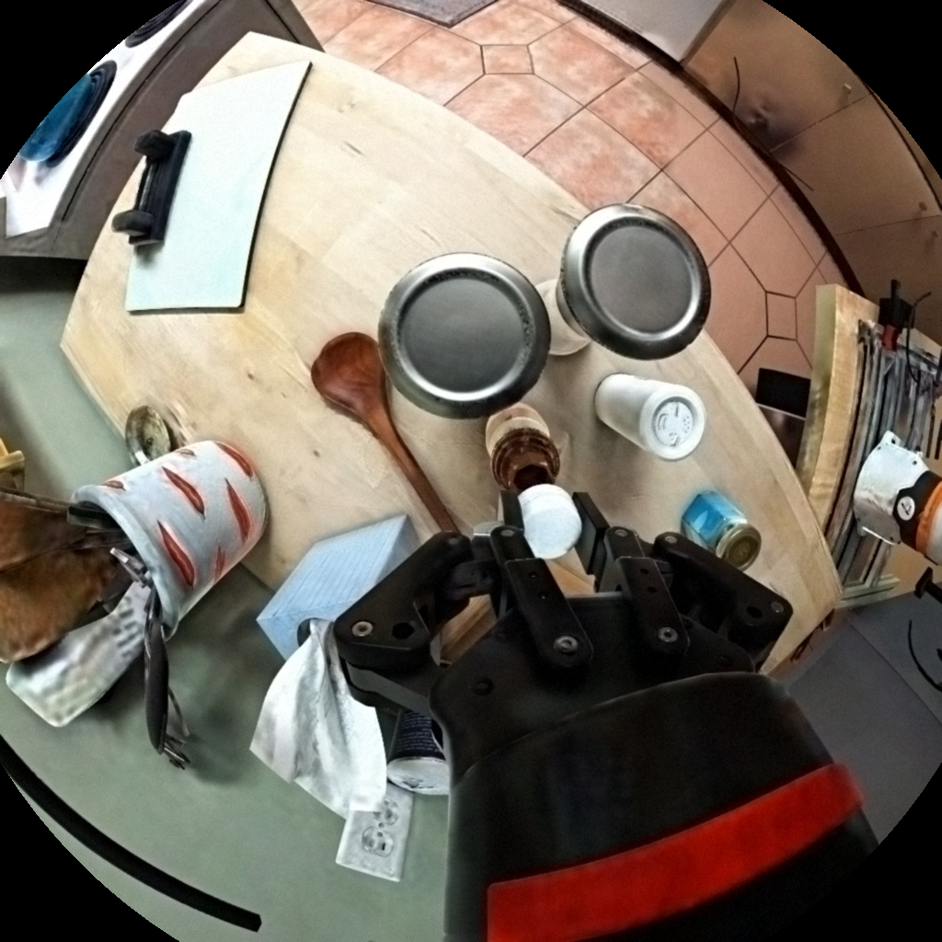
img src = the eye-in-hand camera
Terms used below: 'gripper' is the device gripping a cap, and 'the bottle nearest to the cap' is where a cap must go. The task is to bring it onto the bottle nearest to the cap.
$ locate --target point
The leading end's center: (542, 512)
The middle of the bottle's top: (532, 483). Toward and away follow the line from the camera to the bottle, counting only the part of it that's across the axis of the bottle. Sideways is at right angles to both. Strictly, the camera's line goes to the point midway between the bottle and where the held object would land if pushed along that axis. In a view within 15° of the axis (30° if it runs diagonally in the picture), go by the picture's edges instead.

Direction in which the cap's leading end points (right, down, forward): [0.00, -0.37, 0.93]
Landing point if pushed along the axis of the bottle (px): (535, 492)
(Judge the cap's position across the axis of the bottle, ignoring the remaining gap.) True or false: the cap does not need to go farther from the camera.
True
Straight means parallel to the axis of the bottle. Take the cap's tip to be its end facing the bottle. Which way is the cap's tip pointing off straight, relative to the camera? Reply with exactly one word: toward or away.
toward
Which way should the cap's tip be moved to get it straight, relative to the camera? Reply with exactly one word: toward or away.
away
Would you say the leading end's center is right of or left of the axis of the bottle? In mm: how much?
0.4 mm right
